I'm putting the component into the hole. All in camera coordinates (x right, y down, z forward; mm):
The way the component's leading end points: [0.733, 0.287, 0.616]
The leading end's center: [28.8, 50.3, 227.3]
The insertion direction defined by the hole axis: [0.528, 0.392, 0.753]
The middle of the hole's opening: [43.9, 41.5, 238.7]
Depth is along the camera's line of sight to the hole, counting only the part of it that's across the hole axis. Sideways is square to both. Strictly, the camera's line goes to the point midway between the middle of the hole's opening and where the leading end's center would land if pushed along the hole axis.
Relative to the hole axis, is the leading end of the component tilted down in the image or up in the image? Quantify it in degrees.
11° up

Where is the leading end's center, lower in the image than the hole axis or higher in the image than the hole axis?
lower

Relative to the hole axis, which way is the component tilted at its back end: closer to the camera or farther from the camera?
farther
